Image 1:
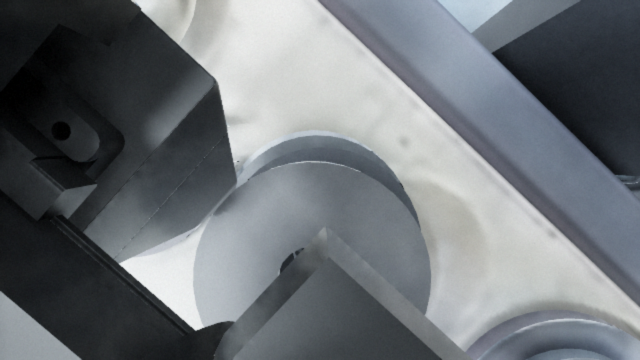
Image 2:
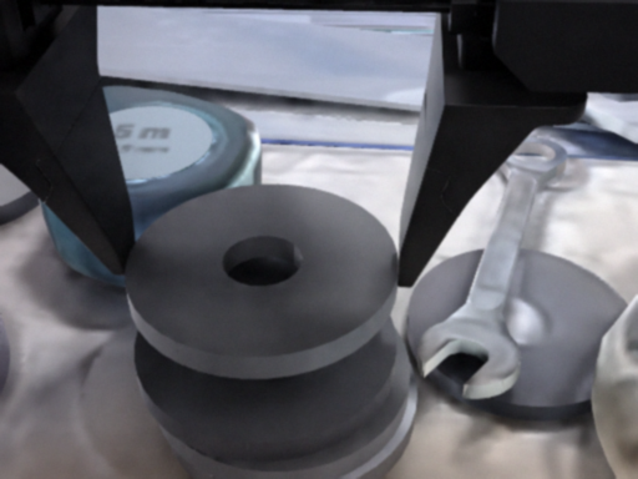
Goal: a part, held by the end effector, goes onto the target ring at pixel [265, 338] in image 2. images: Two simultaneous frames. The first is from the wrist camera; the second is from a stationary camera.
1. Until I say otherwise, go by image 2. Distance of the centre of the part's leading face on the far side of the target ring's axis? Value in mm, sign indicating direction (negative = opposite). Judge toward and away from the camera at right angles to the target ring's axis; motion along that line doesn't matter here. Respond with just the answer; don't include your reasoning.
+5.9

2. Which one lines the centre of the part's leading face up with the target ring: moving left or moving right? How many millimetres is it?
0.3 mm left

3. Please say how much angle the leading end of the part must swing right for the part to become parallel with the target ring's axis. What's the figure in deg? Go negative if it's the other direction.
-1

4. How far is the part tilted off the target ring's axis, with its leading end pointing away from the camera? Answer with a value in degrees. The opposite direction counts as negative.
-1
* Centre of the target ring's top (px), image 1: (322, 248)
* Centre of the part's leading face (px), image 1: (312, 273)
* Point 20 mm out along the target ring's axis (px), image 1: (323, 261)
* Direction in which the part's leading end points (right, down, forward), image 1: [-0.01, -0.08, 1.00]
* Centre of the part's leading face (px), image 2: (263, 281)
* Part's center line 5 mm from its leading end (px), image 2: (262, 267)
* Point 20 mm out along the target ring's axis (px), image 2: (263, 285)
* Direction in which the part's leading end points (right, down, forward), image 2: [0.02, 0.79, 0.61]
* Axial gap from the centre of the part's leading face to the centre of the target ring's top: 16.3 mm
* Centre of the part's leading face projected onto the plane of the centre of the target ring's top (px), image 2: (266, 323)
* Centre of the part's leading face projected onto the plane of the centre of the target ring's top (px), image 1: (312, 261)

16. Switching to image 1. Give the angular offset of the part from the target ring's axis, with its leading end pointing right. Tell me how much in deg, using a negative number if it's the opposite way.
0
